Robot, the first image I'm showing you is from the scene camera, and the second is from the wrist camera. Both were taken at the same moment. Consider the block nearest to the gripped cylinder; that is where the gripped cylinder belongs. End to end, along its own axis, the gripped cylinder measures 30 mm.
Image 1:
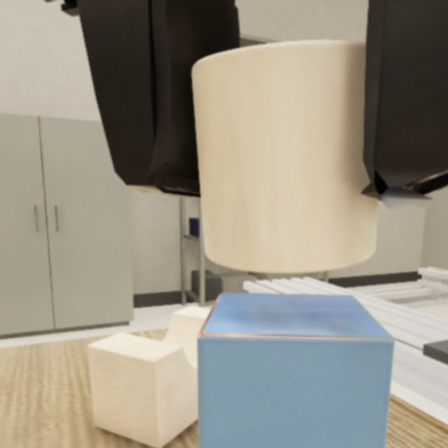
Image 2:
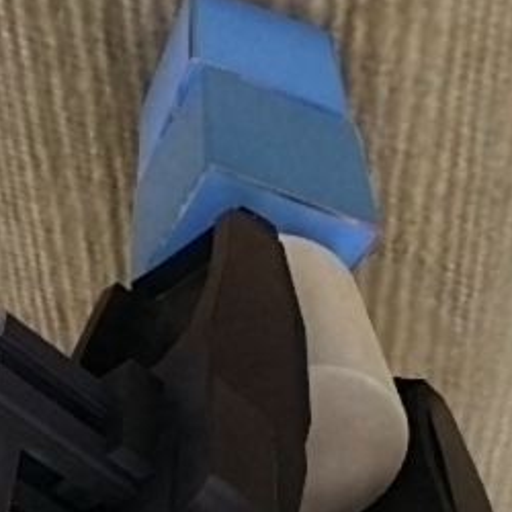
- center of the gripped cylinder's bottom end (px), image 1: (288, 249)
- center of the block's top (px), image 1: (289, 310)
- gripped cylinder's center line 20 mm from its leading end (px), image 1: (287, 128)
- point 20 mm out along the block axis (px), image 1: (293, 198)
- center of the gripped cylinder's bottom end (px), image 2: (261, 316)
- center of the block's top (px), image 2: (253, 267)
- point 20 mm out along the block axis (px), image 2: (259, 357)
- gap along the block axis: 11.2 mm
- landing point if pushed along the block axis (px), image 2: (257, 267)
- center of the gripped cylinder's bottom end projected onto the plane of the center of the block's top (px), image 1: (286, 310)

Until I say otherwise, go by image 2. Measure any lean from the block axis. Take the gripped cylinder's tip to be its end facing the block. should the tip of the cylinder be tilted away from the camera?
no

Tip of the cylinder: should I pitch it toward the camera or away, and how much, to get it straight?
Toward, 4.8°

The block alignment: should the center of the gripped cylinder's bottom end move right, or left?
left

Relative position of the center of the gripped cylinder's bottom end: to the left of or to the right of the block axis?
right

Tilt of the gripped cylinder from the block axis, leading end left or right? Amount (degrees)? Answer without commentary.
left, 6.5°

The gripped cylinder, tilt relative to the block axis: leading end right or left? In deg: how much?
left, 6.5°

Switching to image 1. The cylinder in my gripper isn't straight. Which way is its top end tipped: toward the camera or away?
Toward the camera.
